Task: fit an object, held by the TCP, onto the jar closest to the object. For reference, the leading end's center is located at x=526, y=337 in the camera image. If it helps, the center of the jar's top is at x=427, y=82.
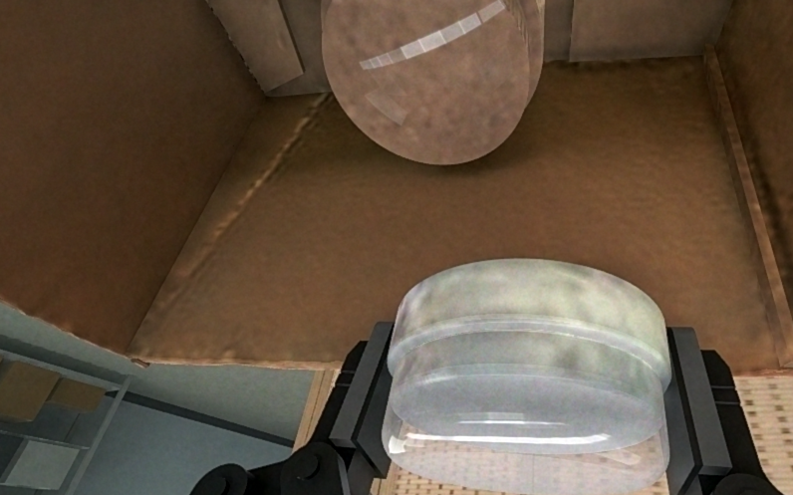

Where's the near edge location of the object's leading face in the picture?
x=560, y=260
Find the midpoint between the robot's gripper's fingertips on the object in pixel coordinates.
x=527, y=342
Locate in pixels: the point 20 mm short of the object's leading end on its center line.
x=522, y=407
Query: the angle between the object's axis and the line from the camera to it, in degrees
63
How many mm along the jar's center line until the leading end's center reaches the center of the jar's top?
69.0 mm
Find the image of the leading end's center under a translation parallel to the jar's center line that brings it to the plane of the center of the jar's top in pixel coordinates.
x=531, y=163
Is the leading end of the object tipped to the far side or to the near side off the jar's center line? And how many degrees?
0°
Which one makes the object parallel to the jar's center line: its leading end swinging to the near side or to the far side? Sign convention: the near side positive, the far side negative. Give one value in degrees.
0
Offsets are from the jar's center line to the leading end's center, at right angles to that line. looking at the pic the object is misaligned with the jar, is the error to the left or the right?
to the right
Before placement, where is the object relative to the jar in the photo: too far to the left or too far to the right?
It's too far to the right.
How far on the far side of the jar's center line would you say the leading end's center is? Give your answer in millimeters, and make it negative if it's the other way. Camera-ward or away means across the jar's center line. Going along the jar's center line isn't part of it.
24.1
